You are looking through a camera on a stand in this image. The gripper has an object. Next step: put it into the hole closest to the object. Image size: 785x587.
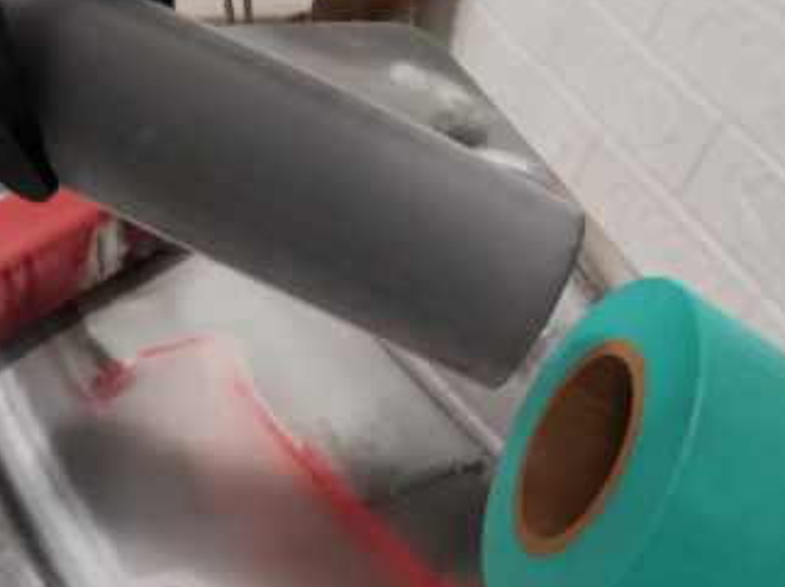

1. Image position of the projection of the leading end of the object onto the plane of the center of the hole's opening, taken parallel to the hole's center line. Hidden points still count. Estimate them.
x=620, y=345
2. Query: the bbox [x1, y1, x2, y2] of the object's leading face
[485, 209, 585, 390]
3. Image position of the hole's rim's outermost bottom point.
x=528, y=531
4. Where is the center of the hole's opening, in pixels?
x=571, y=444
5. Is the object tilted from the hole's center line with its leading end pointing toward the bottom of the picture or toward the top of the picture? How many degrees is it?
1.1° up
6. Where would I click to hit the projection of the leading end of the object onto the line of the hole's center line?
x=480, y=402
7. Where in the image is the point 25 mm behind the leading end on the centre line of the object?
x=342, y=204
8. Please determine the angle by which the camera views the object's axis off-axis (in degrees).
77.7
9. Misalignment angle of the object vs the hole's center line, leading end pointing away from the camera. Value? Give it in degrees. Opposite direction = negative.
-3.8
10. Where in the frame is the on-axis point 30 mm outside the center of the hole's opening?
x=352, y=342
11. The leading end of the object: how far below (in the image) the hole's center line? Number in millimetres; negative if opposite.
-13.9
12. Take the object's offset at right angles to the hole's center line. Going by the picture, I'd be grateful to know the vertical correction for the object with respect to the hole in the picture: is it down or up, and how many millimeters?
Down, 13.9 mm
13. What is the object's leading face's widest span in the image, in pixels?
203
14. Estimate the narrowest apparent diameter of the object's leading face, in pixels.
44
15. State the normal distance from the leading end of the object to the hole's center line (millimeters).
13.9
